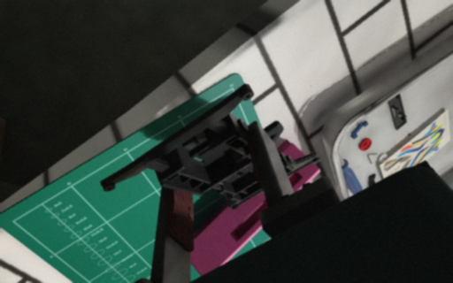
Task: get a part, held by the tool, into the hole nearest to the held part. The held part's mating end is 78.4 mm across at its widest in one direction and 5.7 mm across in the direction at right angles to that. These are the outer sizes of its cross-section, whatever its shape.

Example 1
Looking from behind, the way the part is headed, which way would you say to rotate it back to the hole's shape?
Counterclockwise.
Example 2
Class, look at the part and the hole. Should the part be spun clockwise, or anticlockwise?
anticlockwise
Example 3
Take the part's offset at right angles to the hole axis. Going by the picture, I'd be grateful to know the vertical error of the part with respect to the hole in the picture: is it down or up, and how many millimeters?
Up, 16.8 mm
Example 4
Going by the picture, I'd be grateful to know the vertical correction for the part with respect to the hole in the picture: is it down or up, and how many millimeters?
Down, 16.8 mm
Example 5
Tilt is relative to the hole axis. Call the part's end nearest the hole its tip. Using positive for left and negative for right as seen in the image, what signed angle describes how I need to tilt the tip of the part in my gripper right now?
10°
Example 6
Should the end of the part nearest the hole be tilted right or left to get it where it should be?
left
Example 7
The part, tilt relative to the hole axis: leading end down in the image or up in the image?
Down
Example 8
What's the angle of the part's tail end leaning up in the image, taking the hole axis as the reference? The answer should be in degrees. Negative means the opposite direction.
+5
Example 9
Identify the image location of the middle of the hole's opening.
[265, 206]
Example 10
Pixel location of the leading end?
[274, 183]
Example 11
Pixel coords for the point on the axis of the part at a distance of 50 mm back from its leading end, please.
[250, 171]
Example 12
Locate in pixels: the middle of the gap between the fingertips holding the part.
[217, 163]
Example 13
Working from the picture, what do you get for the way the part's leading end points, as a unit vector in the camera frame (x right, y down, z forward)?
[0.43, 0.25, 0.87]
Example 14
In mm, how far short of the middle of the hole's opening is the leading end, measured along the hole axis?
Can't tell exactly from nearly end-on: probably 20 to 55 mm. A side view would help.
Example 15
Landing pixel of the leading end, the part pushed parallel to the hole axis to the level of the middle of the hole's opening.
[282, 186]
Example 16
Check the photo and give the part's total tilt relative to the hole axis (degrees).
11°
